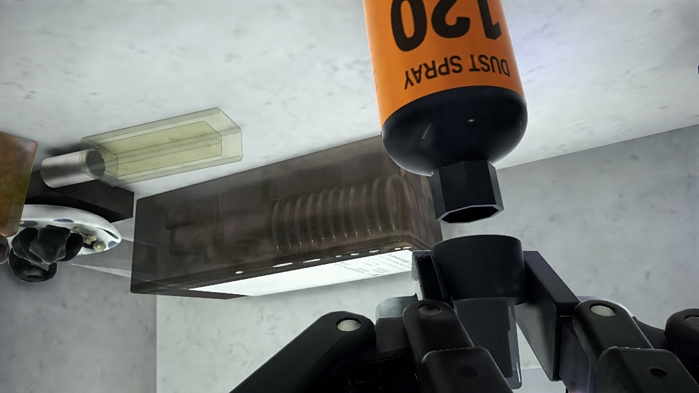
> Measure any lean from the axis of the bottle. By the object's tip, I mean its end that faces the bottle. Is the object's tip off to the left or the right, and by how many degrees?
The right, 5°
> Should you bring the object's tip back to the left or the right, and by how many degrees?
The left, 5°
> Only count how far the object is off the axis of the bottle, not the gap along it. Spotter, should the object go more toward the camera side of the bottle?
No
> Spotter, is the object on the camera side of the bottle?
Yes
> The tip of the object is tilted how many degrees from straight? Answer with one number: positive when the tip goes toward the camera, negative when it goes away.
-2°
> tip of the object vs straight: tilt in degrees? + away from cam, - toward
+2°
